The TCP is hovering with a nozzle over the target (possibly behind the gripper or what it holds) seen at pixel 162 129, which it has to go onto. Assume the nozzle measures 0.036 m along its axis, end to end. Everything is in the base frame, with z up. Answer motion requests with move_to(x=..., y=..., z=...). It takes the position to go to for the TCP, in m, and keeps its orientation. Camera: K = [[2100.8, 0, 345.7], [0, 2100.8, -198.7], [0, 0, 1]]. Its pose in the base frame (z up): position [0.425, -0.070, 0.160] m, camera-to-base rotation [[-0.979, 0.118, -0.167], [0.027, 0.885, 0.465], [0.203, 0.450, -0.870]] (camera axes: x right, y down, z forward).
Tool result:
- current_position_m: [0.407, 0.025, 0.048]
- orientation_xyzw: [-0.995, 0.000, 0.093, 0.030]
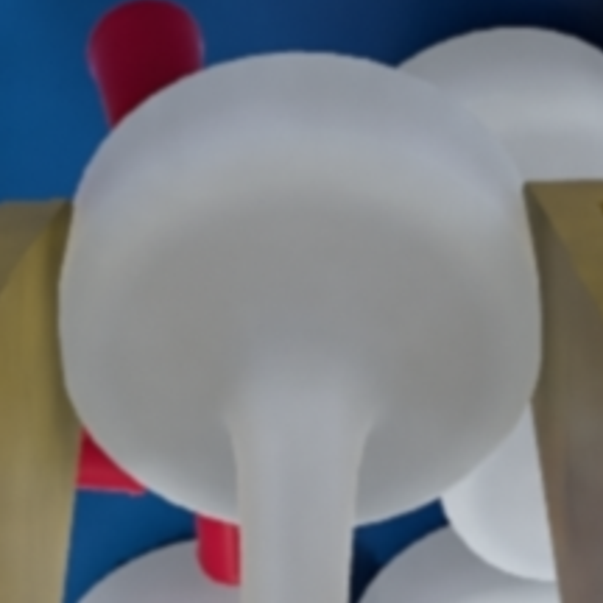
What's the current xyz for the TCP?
[0.407, 0.025, 0.048]

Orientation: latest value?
[-0.995, 0.000, 0.093, 0.030]
